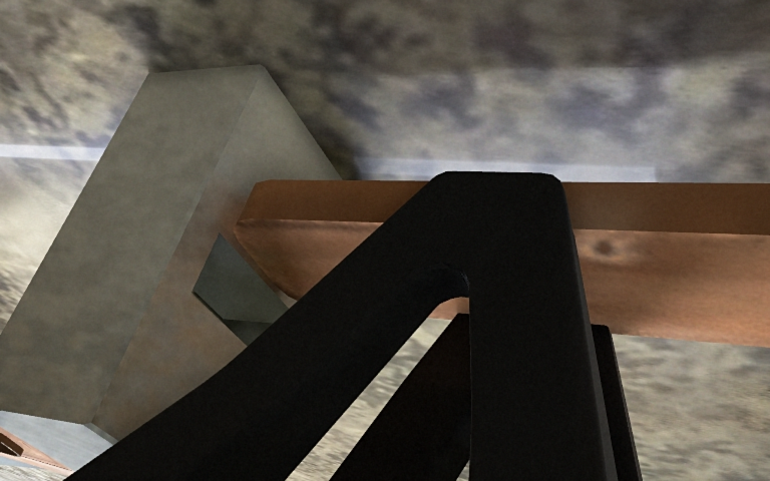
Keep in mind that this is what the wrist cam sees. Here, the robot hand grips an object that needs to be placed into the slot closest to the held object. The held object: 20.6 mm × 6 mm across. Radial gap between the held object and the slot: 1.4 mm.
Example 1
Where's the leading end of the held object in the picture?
(266, 245)
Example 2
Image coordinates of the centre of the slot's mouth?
(253, 310)
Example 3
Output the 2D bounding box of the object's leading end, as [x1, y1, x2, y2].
[225, 187, 302, 299]
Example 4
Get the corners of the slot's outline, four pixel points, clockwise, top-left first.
(219, 232), (304, 325), (283, 381), (191, 292)
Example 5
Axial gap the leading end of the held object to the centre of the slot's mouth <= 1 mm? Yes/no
yes
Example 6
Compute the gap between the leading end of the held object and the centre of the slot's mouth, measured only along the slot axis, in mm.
0.3 mm
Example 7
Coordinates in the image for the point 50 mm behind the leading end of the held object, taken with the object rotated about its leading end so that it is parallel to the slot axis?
(647, 259)
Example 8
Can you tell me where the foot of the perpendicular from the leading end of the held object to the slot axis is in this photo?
(254, 310)
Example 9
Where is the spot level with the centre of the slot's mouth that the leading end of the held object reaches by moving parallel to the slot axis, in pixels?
(264, 245)
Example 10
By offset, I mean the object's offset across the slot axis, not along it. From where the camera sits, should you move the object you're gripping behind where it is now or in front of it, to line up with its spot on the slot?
In front
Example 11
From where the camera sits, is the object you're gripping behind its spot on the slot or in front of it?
Behind
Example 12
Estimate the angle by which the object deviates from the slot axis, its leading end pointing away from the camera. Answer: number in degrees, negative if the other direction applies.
0
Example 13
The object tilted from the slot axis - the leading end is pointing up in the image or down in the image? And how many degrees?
up, 1 degree
